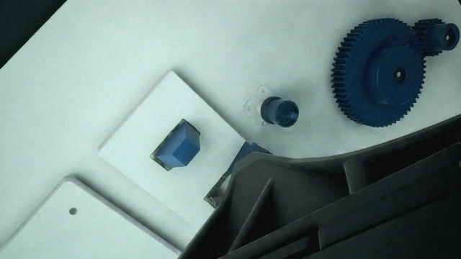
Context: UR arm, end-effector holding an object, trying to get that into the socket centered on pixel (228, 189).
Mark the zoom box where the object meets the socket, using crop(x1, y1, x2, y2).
crop(130, 80, 300, 250)
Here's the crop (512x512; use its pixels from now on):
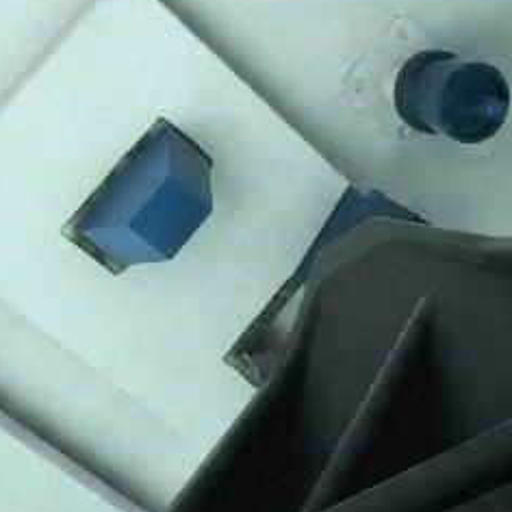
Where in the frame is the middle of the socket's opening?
(298, 329)
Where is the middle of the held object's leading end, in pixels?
(341, 241)
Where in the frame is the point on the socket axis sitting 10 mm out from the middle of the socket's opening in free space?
(321, 349)
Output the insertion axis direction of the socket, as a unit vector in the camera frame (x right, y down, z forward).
[-0.39, -0.19, 0.90]
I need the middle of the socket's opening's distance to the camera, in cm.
20.1 cm
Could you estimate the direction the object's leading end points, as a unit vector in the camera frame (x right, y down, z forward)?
[-0.33, -0.22, 0.92]
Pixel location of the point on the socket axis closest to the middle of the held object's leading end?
(305, 335)
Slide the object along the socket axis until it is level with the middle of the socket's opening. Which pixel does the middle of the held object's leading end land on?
(334, 237)
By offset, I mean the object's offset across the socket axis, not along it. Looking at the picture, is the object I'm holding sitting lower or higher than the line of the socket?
higher
